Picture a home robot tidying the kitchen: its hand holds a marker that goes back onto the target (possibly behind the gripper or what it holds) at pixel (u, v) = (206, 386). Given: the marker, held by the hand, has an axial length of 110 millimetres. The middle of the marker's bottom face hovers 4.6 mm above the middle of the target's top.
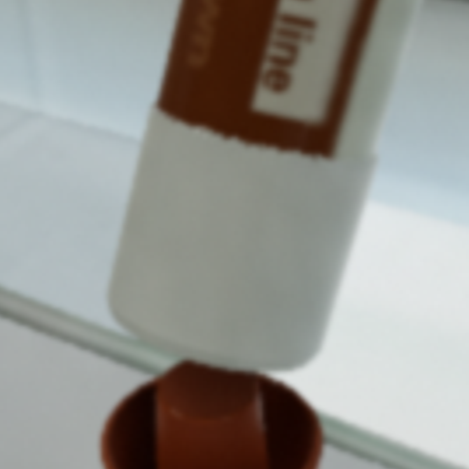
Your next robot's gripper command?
Swing the marker's top 17° left and 18° to the near side, pivoting on its bottom. Then slide it straight on.
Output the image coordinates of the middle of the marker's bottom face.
[210, 330]
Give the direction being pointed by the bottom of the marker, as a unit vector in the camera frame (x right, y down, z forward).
[-0.20, 0.92, 0.34]
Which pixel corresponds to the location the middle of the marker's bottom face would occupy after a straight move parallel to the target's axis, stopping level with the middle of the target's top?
[213, 374]
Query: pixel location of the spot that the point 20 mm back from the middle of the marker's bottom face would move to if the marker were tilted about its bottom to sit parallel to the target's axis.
[196, 106]
